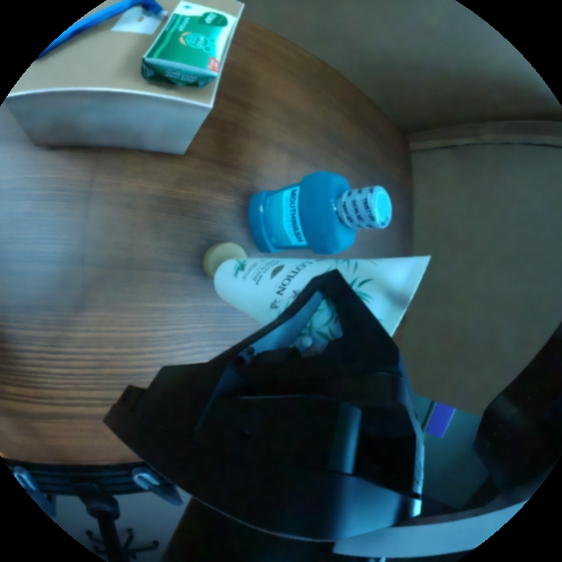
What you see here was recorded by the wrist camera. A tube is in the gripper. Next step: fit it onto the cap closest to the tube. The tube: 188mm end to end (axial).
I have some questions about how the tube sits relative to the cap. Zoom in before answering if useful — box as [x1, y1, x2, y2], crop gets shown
[200, 190, 410, 400]
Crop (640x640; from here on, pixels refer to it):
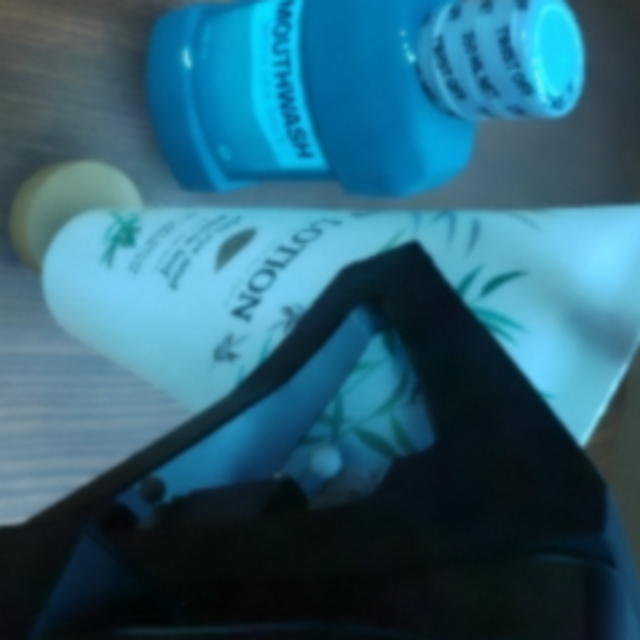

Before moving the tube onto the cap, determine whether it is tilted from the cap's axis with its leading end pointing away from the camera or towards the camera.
Away

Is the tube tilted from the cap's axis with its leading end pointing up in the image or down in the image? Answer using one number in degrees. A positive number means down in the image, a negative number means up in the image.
2

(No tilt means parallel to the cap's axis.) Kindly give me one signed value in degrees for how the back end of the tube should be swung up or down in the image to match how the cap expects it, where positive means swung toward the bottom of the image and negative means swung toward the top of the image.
+2°

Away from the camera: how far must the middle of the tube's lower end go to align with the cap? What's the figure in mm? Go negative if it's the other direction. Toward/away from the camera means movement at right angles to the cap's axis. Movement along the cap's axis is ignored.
-6.8

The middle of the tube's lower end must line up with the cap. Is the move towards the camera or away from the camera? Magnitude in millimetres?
Towards, 6.8 mm

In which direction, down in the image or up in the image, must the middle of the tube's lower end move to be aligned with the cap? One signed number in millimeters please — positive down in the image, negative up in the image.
-16.7

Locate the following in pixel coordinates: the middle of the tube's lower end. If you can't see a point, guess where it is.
[106, 276]

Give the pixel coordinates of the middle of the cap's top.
[89, 225]

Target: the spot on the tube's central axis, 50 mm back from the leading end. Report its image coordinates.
[169, 289]

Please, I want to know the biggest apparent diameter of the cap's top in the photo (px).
131 px

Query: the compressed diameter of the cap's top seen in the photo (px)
119 px

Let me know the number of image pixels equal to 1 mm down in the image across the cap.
2.8

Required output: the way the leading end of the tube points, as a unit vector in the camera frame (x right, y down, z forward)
[-0.54, -0.08, 0.84]

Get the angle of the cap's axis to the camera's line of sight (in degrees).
24°

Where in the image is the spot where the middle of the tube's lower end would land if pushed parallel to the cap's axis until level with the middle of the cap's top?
[97, 274]

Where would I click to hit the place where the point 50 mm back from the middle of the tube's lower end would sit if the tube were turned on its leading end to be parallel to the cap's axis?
[178, 295]
